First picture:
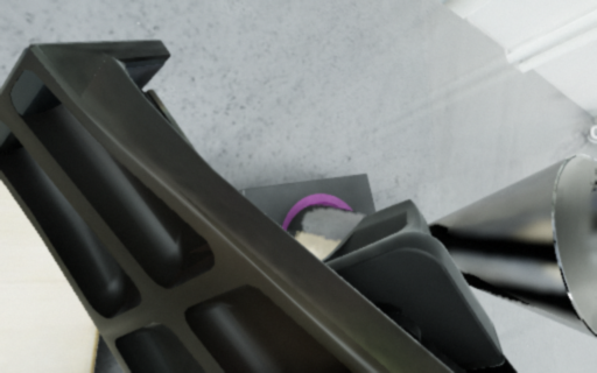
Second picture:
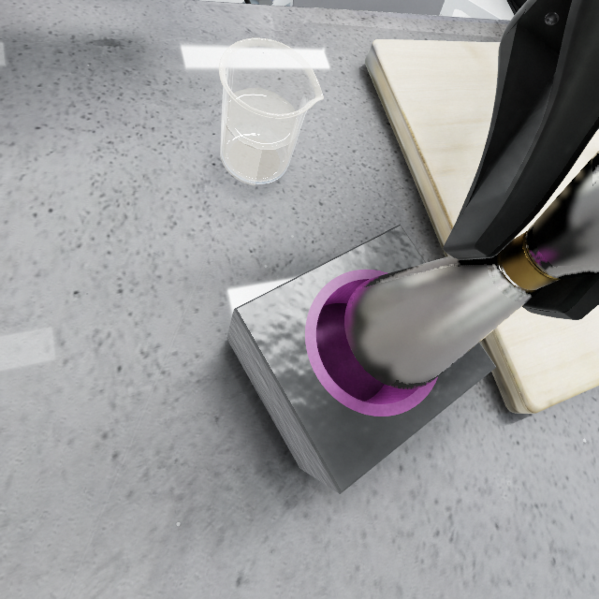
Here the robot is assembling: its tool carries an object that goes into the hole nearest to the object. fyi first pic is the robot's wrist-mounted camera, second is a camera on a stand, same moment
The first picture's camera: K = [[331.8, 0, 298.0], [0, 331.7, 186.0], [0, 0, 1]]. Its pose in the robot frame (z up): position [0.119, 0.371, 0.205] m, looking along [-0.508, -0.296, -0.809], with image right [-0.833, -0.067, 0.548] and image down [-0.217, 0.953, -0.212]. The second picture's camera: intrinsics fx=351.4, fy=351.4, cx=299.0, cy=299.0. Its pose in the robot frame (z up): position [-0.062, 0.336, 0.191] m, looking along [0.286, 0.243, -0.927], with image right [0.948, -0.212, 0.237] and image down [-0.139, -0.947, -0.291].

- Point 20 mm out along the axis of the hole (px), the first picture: [352, 246]
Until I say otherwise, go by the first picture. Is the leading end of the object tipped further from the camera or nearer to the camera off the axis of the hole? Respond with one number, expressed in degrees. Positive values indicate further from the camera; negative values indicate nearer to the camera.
4.6
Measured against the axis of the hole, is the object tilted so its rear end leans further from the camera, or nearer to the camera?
Nearer
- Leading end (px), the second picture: [398, 329]
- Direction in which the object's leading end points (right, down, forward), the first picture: [-0.48, 0.17, 0.86]
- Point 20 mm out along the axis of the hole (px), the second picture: [401, 327]
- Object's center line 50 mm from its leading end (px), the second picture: [496, 278]
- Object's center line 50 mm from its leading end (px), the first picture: [394, 247]
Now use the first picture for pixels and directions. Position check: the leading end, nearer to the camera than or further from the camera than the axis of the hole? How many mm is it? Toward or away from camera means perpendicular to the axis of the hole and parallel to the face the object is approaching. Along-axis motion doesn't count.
Nearer, 7.2 mm
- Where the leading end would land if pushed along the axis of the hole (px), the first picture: [316, 249]
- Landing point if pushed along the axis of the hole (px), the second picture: [391, 332]
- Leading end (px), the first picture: [323, 248]
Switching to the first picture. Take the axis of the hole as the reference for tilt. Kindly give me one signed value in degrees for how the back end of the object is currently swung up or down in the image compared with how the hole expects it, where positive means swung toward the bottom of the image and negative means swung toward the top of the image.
+2.5°
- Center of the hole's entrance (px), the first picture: [327, 248]
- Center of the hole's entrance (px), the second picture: [376, 338]
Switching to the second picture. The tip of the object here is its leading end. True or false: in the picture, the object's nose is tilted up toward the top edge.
False
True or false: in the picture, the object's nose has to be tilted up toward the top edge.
True
